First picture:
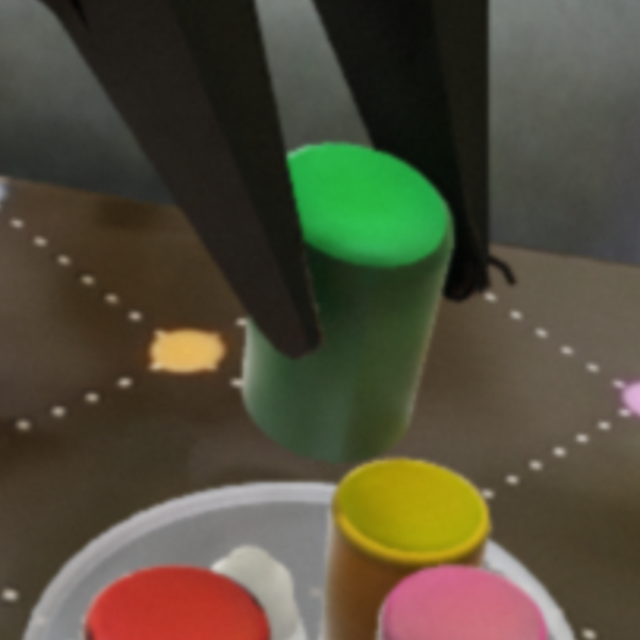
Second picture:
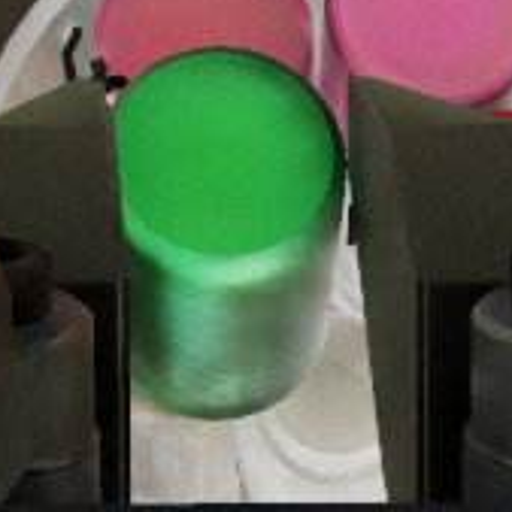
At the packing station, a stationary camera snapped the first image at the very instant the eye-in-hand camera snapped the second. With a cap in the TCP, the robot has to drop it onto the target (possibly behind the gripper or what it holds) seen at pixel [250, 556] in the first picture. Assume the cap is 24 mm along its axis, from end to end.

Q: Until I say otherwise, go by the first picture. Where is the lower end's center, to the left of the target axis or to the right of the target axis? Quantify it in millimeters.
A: 7.1 mm right

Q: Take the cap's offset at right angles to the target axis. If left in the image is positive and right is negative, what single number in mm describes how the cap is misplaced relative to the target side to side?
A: -7.1 mm

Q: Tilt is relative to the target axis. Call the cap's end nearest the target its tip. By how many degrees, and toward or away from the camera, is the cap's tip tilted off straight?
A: 11 degrees, away from the camera.

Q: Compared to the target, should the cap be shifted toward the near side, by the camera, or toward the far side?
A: Toward the near side, 5.3 mm.

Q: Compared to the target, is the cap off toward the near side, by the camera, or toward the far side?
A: Toward the far side, 5.3 mm.

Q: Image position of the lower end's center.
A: (328, 397)

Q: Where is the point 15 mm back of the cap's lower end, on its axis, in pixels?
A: (348, 281)

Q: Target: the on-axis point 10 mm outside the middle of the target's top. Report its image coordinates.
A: (250, 480)

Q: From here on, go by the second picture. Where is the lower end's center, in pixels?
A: (211, 307)

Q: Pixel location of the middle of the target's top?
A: (336, 359)

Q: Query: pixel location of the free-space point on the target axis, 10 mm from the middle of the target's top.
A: (337, 328)

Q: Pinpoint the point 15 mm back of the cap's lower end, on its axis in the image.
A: (217, 210)

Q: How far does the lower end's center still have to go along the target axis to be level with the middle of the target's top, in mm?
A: 16.9 mm

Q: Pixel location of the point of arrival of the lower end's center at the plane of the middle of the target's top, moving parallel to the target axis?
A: (215, 361)

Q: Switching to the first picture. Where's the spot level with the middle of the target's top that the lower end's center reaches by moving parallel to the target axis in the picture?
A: (320, 527)
